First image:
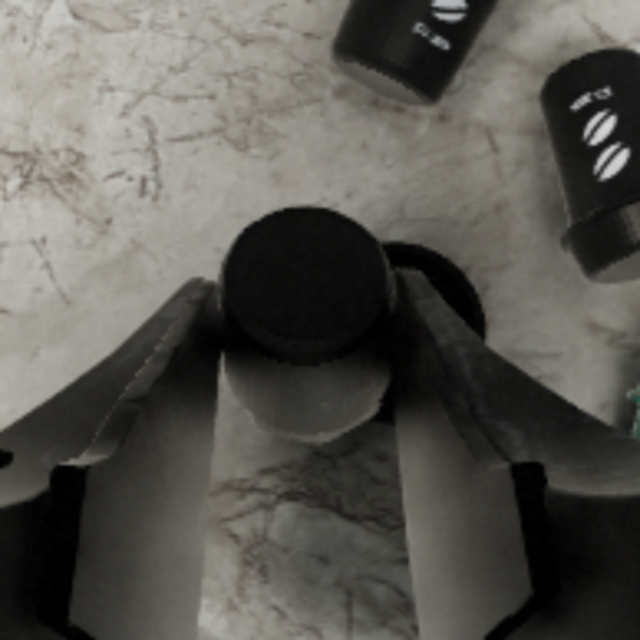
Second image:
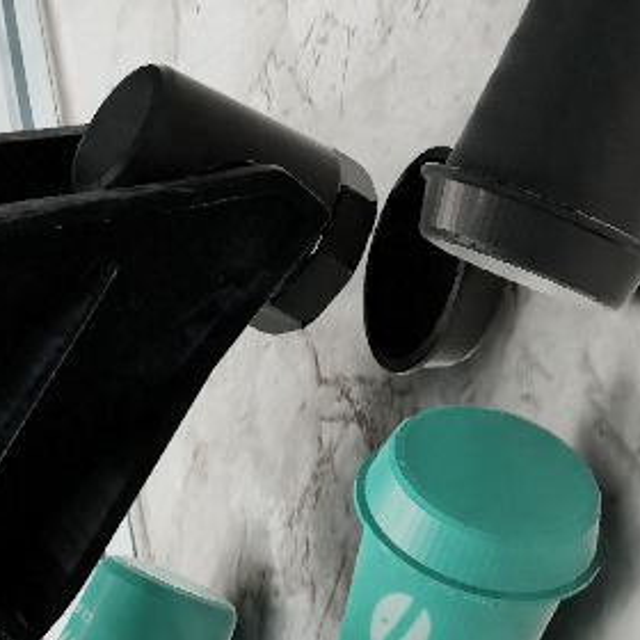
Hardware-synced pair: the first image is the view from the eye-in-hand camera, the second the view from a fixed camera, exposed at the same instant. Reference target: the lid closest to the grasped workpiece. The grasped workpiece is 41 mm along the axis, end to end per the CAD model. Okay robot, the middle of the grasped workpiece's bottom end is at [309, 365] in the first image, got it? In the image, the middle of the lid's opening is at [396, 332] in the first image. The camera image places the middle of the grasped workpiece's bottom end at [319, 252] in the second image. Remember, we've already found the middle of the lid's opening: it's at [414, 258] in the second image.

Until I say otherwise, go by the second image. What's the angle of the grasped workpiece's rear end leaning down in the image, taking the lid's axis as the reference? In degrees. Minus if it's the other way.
-16
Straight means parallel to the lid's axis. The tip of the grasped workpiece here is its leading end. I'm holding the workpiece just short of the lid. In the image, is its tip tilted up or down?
Down
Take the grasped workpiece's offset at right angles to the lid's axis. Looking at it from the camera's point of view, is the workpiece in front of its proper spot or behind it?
behind
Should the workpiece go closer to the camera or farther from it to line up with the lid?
Closer
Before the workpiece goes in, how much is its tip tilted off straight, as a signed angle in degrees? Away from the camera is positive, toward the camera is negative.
+3°
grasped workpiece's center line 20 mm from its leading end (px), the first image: [307, 327]
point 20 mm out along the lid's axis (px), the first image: [408, 323]
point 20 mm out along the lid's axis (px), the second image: [300, 230]
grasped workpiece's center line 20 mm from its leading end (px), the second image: [220, 193]
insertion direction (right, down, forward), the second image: [0.87, 0.21, 0.44]
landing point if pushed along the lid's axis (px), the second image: [363, 263]
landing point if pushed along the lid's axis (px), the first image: [309, 366]
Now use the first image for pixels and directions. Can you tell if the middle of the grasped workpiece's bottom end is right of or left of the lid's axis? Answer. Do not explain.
left
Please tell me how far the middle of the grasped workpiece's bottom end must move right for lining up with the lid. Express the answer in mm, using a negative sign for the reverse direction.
17
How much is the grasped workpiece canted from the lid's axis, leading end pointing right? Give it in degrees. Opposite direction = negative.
1
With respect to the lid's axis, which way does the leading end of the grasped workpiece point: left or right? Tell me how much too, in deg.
1 degree right
